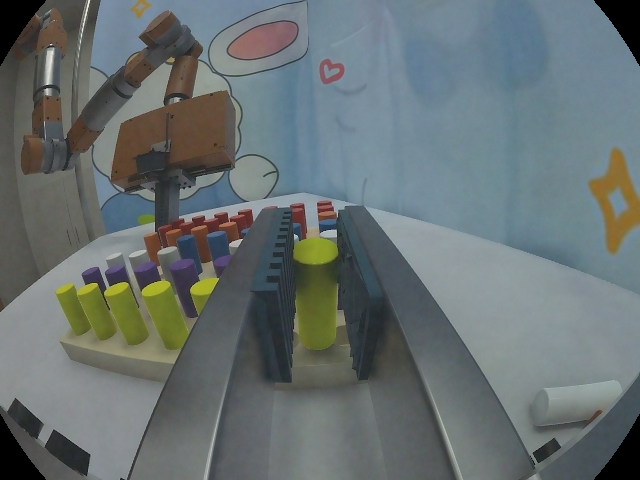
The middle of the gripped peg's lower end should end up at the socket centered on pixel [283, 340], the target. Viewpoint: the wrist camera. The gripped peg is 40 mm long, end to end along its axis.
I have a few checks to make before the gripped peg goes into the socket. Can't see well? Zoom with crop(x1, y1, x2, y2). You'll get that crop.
crop(230, 200, 420, 390)
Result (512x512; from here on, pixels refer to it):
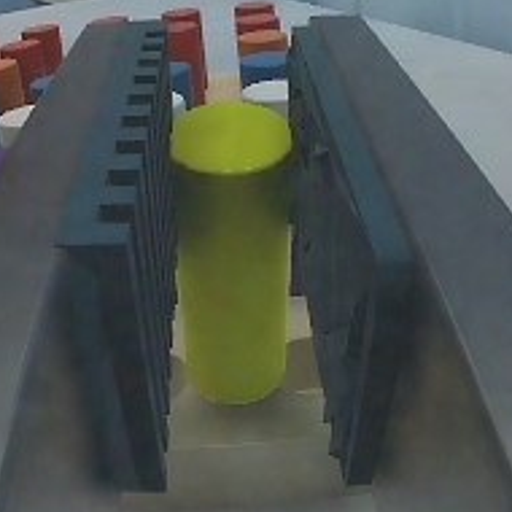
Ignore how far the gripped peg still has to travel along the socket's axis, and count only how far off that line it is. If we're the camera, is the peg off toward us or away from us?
toward us
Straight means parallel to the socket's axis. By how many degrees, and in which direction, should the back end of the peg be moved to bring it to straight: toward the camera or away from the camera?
13°, away from the camera
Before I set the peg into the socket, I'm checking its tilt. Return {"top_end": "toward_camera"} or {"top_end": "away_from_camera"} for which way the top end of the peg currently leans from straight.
{"top_end": "toward_camera"}
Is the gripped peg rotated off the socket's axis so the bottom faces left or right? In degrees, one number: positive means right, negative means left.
-2
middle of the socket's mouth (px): [144, 377]
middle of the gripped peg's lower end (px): [236, 365]
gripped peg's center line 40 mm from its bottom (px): [228, 135]
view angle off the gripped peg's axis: 38°
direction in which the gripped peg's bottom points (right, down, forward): [0.01, 0.86, 0.51]
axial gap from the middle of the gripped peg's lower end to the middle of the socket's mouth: 5 mm
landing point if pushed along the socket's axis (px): [239, 392]
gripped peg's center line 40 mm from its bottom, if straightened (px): [204, 104]
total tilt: 13°
